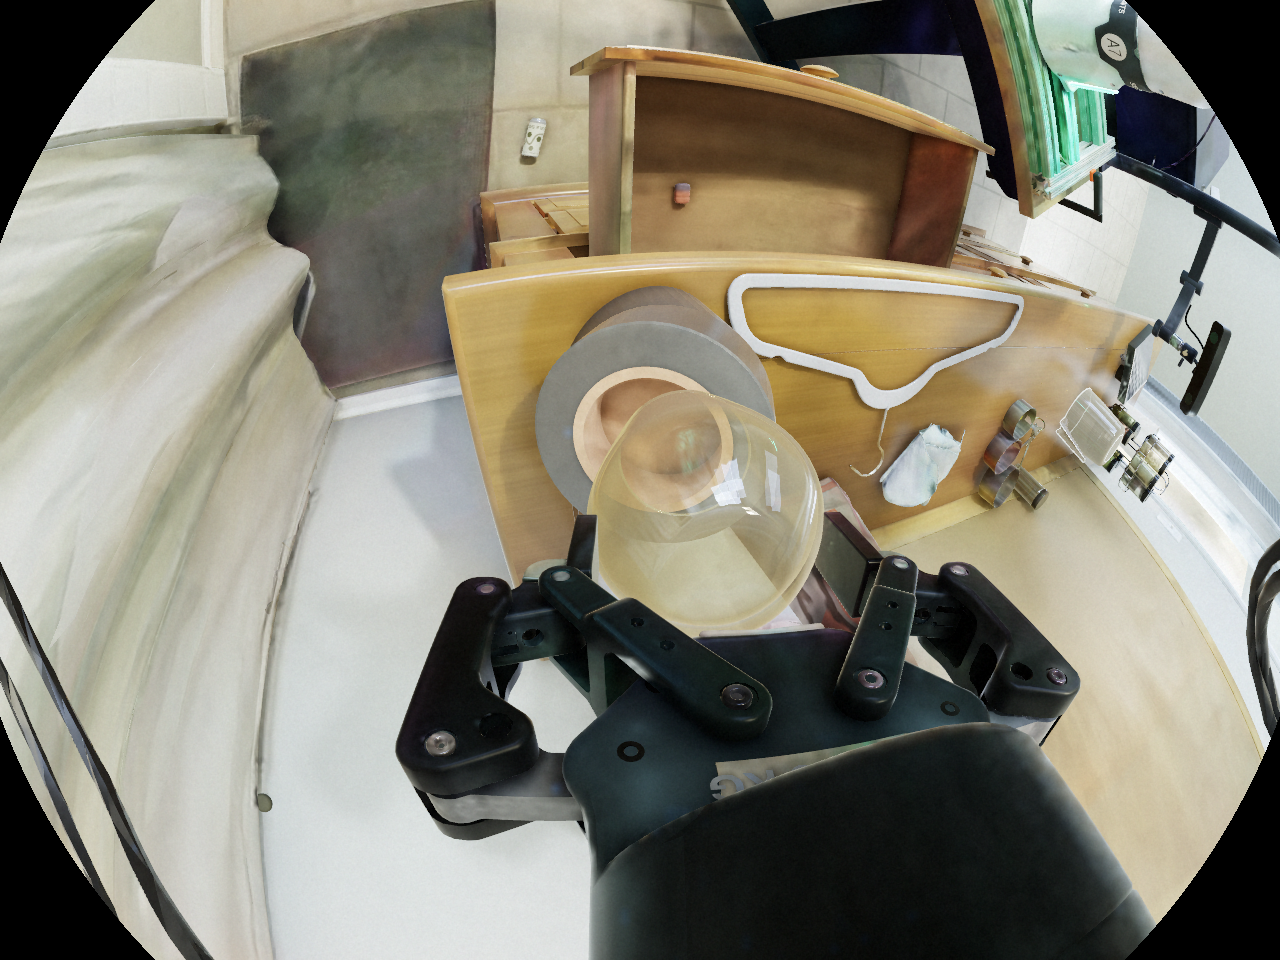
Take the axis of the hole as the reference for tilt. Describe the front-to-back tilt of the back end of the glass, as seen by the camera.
Leaning toward the camera
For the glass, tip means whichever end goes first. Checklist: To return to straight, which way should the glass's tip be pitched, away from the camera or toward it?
The tip should be pitched 12° toward the camera.
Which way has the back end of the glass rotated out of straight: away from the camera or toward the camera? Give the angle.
Toward the camera, 12°
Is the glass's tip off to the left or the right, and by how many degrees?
The left, 11°
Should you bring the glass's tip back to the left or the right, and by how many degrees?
The right, 11°
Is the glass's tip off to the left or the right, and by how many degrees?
The left, 11°
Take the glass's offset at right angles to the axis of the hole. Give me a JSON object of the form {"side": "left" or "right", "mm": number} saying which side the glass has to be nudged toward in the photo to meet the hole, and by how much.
{"side": "left", "mm": 19.7}
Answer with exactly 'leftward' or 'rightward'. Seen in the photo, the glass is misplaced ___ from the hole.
rightward
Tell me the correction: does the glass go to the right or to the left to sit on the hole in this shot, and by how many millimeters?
To the left, 19.7 millimeters
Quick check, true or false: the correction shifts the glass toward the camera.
False
